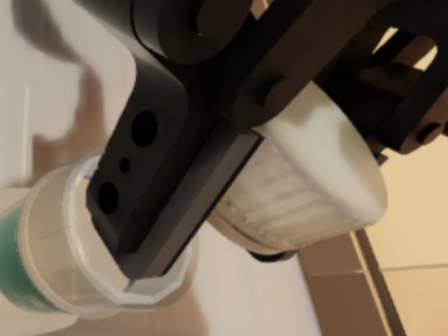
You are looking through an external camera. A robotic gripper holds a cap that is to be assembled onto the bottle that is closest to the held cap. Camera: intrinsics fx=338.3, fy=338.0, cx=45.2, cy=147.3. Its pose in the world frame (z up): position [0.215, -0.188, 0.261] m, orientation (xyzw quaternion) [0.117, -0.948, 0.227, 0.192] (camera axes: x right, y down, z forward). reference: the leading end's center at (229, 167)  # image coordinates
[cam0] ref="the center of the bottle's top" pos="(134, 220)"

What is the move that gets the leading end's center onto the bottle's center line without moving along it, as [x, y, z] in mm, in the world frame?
[16.9, 14.4, 0.0]

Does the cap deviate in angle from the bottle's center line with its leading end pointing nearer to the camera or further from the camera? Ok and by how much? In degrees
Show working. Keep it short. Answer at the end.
Leading end at (229, 167)
10 mm back along its center line: (269, 146)
If it were straight, that would be at (270, 151)
The difference has a component of 1.8 px further from the camera
At about 2.52 px/mm, that's 1.8 / 2.52 = 0.7 mm
Its tail end leans asin(0.7 / 10) = 4° that way, so its leading end points nearer to the camera
So: nearer, 4 degrees

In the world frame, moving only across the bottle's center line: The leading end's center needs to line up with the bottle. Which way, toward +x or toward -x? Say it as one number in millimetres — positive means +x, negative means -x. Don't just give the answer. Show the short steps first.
Move toward the bottom of the picture ≈ 4.1 mm, along [-0.50, 0.87, 0.00]
Move further from the camera ≈ -21.8 mm, along [-0.87, -0.50, 0.00]
x: 4.1 × -0.5 + -21.8 × -0.87 = 16.9 mm
So: 16.9

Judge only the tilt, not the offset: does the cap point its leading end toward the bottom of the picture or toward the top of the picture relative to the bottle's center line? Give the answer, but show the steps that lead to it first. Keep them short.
Leading end at (229, 167)
10 mm back along its center line: (269, 146)
If it were straight, that would be at (270, 151)
The difference has a component of 4.8 px toward the top of the picture
At about 4.86 px/mm, that's 4.8 / 4.86 = 1.0 mm
Its tail end leans asin(1.0 / 10) = 6° that way, so its leading end points toward the bottom of the picture
So: down

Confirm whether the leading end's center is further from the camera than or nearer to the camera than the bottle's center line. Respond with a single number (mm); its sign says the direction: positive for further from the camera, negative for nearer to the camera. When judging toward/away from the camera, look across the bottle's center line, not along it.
21.8

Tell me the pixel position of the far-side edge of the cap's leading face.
(268, 154)

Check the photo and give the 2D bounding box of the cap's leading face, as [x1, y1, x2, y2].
[161, 96, 293, 254]

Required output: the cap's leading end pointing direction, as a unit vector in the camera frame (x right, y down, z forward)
[-0.44, 0.48, 0.76]

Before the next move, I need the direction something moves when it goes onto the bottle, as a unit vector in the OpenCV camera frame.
[-0.42, 0.39, 0.82]

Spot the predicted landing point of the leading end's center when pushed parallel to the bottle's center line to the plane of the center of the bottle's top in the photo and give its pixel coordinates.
(186, 184)

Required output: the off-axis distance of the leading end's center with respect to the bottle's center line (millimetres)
22.2 mm
